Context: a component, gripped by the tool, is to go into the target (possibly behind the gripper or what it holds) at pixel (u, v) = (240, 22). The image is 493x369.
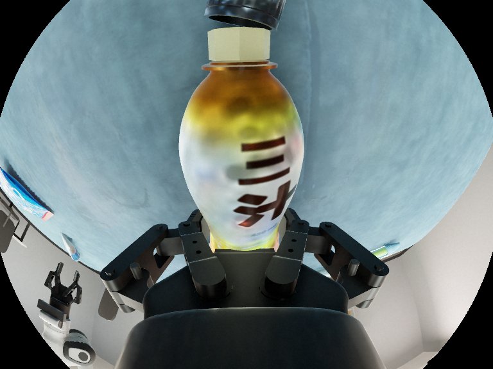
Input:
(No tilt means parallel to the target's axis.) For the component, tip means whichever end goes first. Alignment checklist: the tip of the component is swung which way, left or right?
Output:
left
